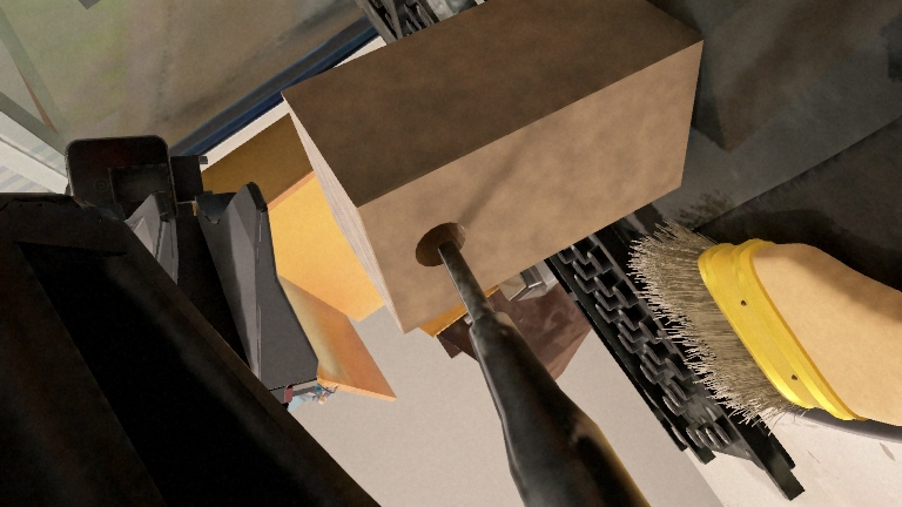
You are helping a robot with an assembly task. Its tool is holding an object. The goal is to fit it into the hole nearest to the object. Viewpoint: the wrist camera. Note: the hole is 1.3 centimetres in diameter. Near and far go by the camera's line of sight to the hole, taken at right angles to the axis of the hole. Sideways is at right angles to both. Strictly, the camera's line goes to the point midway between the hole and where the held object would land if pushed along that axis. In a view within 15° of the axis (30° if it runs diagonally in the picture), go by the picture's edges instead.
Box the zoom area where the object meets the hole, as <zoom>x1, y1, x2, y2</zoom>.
<zoom>400, 180, 590, 370</zoom>
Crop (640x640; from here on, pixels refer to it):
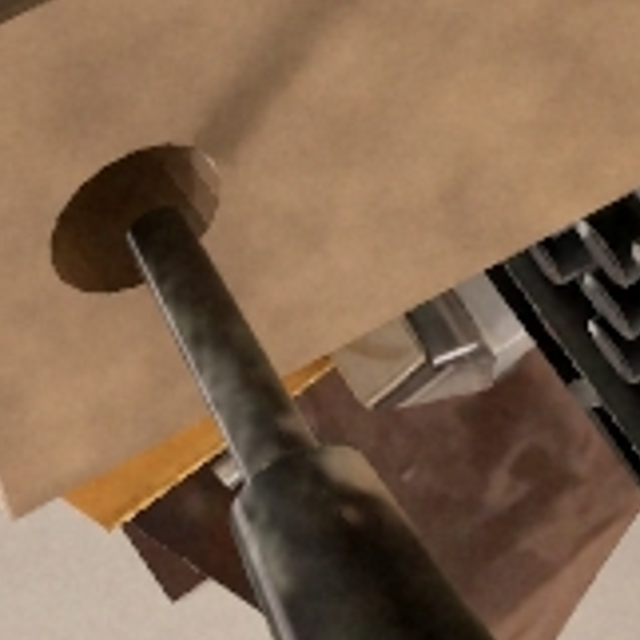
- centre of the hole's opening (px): (136, 220)
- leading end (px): (156, 229)
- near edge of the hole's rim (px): (98, 169)
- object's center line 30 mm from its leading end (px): (347, 584)
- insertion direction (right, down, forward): [-0.47, -0.63, 0.62]
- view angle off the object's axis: 53 deg
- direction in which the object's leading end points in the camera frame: [-0.38, -0.71, 0.60]

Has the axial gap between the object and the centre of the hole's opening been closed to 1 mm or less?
yes
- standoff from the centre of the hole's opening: 0.9 mm
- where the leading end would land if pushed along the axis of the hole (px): (150, 221)
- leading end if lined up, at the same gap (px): (142, 228)

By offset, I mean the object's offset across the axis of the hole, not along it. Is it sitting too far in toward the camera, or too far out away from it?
Too far out away from it

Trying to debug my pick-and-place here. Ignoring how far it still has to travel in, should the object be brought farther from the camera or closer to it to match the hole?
Closer

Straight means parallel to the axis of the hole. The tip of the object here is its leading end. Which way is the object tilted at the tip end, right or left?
Right

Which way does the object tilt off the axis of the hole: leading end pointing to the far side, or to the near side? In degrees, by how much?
near side, 1 deg
